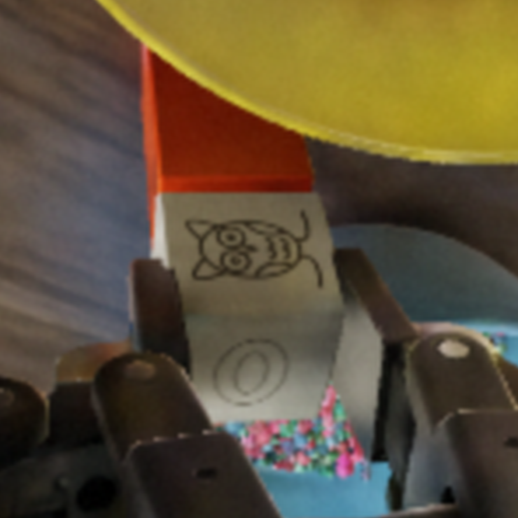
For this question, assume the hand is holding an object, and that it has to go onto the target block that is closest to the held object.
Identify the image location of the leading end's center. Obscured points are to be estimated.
[230, 249]
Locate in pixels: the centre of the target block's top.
[231, 235]
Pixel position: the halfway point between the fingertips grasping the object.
[242, 304]
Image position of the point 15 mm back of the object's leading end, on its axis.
[240, 308]
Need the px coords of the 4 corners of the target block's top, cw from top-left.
[157, 179], [316, 176], [297, 285], [153, 289]
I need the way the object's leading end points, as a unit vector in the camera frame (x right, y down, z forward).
[-0.04, -0.63, 0.77]
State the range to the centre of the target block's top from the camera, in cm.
18.7 cm
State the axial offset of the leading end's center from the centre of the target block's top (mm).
2
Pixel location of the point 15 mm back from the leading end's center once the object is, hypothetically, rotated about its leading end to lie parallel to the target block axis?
[238, 308]
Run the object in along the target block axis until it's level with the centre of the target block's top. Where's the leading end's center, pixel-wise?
[229, 242]
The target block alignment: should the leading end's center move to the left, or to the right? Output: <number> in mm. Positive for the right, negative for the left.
1
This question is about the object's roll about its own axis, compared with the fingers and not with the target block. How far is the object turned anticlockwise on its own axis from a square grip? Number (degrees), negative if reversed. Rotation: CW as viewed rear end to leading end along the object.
-2
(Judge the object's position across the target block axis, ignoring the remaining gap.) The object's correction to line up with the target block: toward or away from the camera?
Toward
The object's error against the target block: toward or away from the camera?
Away
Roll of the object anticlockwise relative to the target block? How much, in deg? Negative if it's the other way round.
-2
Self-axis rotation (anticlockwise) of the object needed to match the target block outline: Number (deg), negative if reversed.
2
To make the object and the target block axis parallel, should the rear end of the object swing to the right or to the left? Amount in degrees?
1° left
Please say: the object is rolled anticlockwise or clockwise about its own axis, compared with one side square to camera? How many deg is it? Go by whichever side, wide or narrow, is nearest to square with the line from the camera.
13° clockwise
